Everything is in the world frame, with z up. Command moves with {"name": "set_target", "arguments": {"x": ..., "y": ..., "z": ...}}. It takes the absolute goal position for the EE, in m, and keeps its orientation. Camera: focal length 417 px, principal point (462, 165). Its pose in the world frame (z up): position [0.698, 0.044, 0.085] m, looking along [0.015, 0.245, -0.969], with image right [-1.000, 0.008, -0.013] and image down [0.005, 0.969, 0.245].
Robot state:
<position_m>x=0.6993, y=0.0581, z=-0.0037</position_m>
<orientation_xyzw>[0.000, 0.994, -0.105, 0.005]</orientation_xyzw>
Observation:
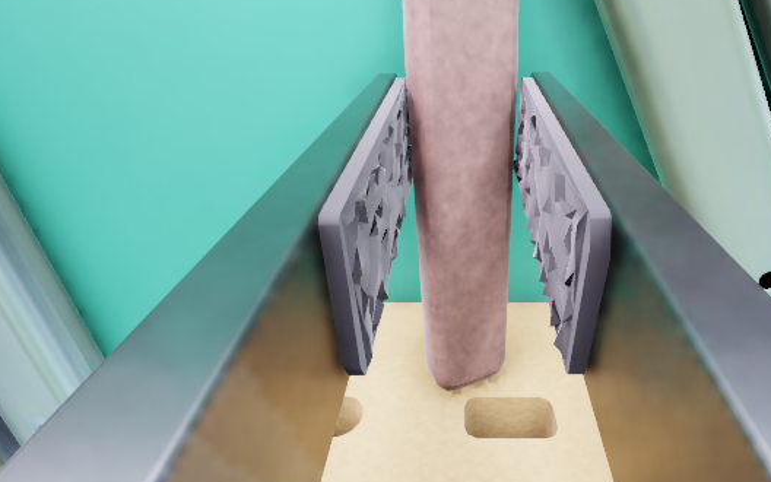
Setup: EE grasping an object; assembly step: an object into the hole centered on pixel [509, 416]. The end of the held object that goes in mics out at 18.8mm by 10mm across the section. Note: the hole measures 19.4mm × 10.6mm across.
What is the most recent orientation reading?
[0.000, 0.994, -0.105, 0.005]

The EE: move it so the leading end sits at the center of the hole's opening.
{"name": "set_target", "arguments": {"x": 0.6899, "y": 0.0584, "z": 0.0082}}

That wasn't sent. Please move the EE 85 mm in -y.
{"name": "set_target", "arguments": {"x": 0.6993, "y": -0.0269, "z": -0.0037}}
